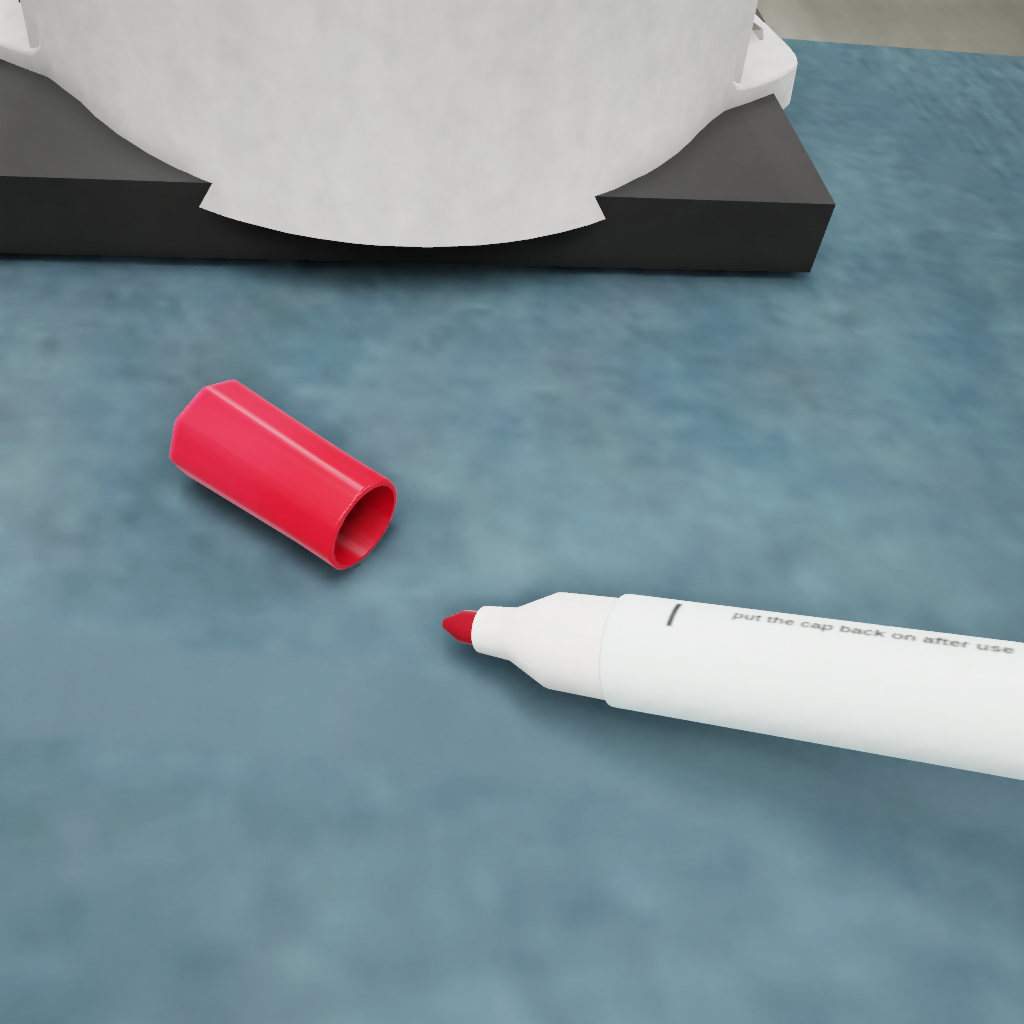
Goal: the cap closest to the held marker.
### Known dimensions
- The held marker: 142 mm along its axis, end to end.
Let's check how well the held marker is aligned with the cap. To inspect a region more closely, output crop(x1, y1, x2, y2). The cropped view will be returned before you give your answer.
crop(220, 380, 700, 860)
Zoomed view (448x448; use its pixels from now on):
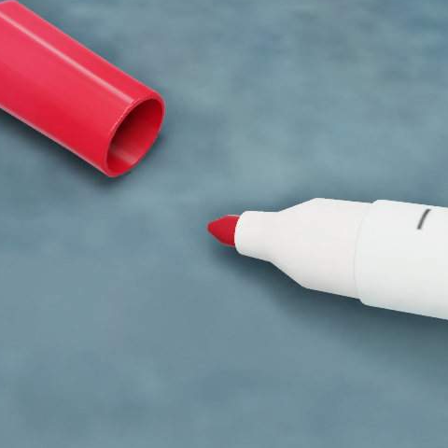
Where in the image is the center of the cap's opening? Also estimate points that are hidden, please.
(135,135)
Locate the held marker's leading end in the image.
(210,227)
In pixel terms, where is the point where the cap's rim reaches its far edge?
(149,145)
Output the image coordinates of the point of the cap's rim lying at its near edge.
(119,124)
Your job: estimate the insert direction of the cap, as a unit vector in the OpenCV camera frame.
[-0.81, -0.48, 0.32]
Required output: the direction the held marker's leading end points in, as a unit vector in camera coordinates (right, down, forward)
[-0.89, -0.08, 0.45]
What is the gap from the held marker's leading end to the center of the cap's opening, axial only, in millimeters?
19.0 mm
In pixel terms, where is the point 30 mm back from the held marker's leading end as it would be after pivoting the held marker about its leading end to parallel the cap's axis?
(380,338)
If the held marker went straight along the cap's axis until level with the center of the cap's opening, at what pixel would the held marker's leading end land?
(113,164)
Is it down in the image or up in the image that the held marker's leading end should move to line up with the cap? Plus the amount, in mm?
up, 5.5 mm
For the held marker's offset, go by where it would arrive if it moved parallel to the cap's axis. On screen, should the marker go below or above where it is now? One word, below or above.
above
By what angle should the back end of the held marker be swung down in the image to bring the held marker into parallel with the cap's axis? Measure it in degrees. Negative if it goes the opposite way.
21
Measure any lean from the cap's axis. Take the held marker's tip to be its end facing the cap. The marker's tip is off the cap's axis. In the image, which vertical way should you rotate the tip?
Up
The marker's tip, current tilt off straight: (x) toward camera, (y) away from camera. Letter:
y
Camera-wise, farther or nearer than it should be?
Nearer
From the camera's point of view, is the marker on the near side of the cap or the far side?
The near side.
